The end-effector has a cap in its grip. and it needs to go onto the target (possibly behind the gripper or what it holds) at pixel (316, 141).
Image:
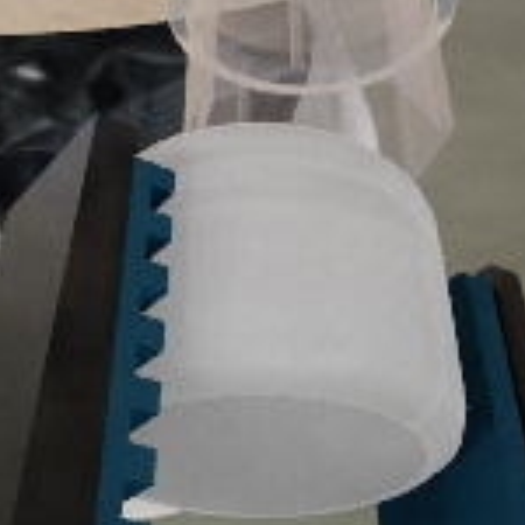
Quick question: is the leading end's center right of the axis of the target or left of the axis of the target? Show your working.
Leading end at (258, 213), target at (316, 141)
Gap along the axis ≈ 7.4 mm
Pushed straight on, it lands at (258, 145)
Its miss has a component of 58.1 px left
Scale that way ≈ 9.85 px/mm
Offset = 58.1 / 9.85 = 5.9 mm
=> Left
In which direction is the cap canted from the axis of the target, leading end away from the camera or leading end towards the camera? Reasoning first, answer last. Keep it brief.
If it were straight, the cap would be seen about 64° from end-on
It's seen about 59° from end-on
Its back end leans 64 - 59 = 5° towards the camera, so its leading end points away from the camera
=> Away
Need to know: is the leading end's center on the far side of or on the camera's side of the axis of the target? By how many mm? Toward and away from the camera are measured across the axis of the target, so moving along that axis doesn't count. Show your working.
Leading end at (258, 213), target at (316, 141)
Gap along the axis ≈ 7.4 mm
Pushed straight on, it lands at (258, 145)
Its miss has a component of 2.8 px away from the camera
Scale that way ≈ 5.13 px/mm
Offset = 2.8 / 5.13 = 0.5 mm
=> Far side, 0.5 mm
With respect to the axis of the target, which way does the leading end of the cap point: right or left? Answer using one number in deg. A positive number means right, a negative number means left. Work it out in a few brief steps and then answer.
Leading end at (258, 213)
20 mm back along its center line: (260, 437)
If it were straight, that would be at (260, 443)
The difference has a component of 0.2 px right
At about 12.42 px/mm, that's 0.2 / 12.42 = 0.0 mm
Its back end leans asin(0.0 / 20) = 0° that way
=> 0
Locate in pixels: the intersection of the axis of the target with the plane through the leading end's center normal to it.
(320, 209)
